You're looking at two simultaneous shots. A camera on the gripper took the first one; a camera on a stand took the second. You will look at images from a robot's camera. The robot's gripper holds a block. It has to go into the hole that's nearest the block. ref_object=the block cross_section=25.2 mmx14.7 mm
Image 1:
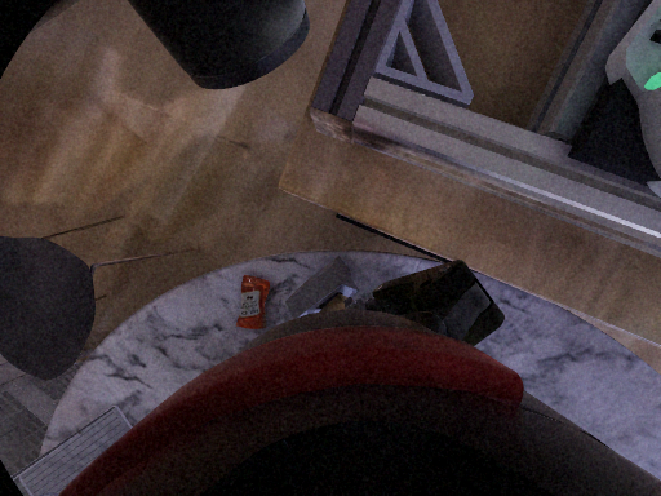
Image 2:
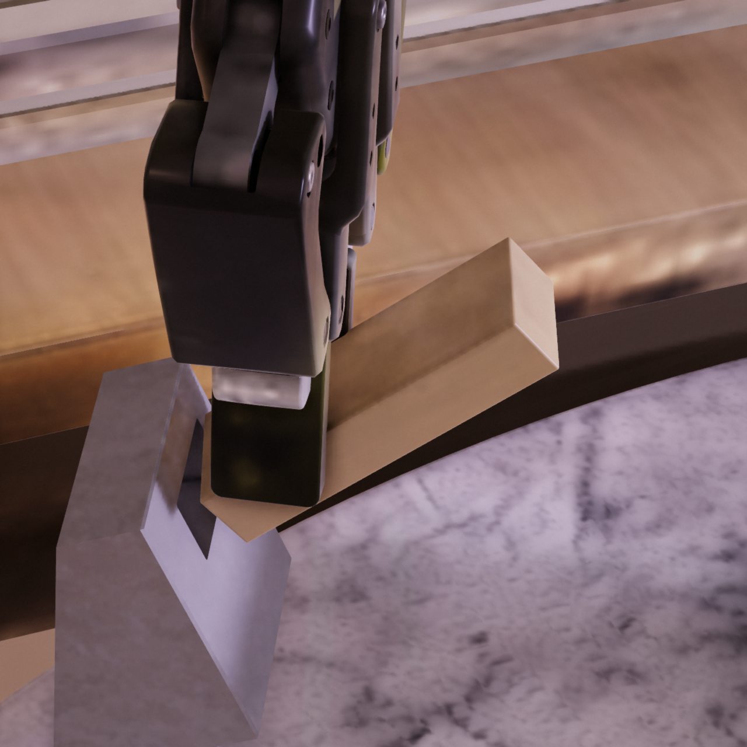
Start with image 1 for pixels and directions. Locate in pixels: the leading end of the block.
[333, 304]

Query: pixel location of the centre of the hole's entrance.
[329, 301]

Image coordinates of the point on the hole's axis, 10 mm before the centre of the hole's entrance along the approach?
[334, 311]

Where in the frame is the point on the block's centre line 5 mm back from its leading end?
[335, 309]

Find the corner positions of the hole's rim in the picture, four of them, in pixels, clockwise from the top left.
[314, 309], [337, 291], [343, 293], [321, 309]

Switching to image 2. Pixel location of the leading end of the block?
[225, 478]

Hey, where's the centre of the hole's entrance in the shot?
[201, 488]

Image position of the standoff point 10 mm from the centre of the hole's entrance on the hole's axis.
[248, 478]

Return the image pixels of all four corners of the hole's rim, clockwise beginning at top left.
[196, 417], [226, 472], [207, 561], [176, 505]

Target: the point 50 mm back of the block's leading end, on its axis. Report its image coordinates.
[426, 363]

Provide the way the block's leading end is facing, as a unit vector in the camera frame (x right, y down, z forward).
[-0.79, 0.46, 0.41]

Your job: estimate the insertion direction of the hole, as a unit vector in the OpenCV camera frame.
[-0.93, 0.20, 0.31]

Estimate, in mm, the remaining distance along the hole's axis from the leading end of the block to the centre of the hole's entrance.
4.7 mm

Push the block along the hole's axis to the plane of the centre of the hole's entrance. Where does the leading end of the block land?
[203, 483]

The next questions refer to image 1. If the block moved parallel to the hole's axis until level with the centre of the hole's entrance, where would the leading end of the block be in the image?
[330, 300]

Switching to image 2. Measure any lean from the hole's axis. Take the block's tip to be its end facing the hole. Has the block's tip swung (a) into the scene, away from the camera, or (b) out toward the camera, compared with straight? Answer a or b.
a

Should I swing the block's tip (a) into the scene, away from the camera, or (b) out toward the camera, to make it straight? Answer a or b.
b

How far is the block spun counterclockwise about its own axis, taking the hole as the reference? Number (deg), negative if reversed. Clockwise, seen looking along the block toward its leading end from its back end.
5

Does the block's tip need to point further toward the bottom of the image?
No

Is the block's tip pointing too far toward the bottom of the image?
Yes

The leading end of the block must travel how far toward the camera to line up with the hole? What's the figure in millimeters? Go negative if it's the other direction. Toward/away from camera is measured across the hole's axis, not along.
1.4

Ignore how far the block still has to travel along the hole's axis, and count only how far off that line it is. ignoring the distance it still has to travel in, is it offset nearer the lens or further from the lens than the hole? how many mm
further from the lens, 1.4 mm

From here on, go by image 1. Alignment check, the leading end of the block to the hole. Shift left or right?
Left
